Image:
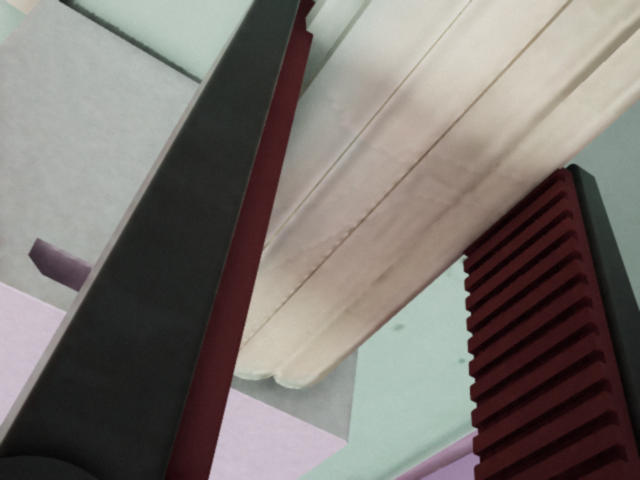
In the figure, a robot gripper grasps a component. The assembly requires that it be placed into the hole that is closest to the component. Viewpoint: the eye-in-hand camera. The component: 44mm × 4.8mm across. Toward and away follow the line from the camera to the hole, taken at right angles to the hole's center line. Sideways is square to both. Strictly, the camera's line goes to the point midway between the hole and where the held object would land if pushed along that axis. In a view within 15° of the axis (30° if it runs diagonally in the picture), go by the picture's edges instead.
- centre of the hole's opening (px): (140,304)
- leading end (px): (210,359)
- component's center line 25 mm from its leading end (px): (274,289)
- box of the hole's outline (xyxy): [29, 238, 243, 363]
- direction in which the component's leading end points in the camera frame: [-0.54, 0.59, 0.60]
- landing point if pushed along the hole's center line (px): (197,374)

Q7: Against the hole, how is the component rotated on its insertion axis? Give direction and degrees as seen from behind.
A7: Anticlockwise 11°

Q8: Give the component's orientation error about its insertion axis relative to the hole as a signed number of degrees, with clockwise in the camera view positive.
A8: -11°

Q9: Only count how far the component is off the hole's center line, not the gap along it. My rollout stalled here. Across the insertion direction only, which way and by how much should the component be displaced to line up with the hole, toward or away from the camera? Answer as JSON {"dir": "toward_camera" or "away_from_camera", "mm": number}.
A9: {"dir": "away_from_camera", "mm": 4.4}

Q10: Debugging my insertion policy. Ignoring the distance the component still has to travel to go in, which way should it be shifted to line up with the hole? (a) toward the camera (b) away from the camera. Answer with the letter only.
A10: b

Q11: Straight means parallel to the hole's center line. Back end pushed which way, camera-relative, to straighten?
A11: Toward the camera.

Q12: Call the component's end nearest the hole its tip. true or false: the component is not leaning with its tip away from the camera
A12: true

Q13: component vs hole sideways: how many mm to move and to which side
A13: 17.7 mm, left

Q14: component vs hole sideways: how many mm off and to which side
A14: 17.7 mm, right

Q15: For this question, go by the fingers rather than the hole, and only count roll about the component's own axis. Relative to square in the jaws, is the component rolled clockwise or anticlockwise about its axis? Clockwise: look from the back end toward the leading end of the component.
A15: anticlockwise
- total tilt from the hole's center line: 2°
